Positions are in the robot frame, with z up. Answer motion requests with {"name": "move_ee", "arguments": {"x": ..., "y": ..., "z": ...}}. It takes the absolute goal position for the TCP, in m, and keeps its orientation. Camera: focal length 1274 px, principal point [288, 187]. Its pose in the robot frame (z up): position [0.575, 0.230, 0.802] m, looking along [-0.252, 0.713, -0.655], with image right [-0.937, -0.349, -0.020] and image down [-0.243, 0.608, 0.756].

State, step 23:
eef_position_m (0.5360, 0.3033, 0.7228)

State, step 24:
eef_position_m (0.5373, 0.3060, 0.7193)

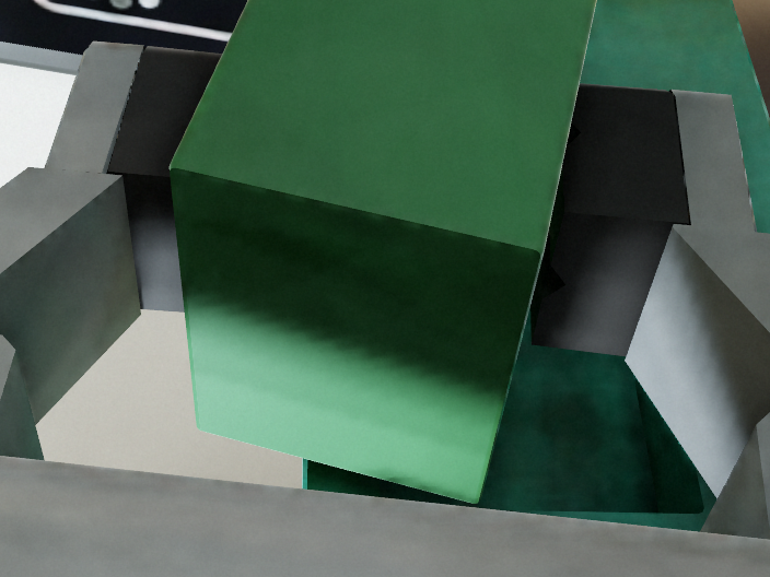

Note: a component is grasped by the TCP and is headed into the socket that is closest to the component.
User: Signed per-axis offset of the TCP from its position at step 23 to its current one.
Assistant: (0.0013, 0.0027, -0.0035)
